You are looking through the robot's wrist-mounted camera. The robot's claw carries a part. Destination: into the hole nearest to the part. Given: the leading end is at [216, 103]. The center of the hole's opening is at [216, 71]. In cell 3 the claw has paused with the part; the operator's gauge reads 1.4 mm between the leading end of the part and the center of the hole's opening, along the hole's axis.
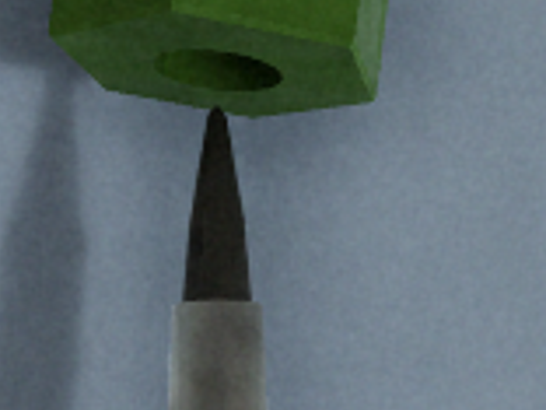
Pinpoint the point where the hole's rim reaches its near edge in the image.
[219, 50]
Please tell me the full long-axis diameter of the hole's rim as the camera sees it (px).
132
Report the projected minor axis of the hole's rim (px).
39
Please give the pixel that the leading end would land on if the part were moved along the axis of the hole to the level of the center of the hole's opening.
[218, 86]
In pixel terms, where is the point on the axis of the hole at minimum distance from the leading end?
[214, 88]
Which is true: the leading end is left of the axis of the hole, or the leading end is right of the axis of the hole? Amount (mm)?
0.3 mm right
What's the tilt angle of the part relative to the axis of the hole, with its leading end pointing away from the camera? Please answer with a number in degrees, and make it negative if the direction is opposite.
+1
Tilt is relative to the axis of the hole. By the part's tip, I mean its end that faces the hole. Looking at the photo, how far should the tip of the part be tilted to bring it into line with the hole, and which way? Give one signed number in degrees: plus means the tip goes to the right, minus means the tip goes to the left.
7°
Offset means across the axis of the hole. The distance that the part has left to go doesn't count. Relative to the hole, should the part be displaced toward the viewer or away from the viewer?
Toward the viewer
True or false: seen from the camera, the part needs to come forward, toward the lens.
True
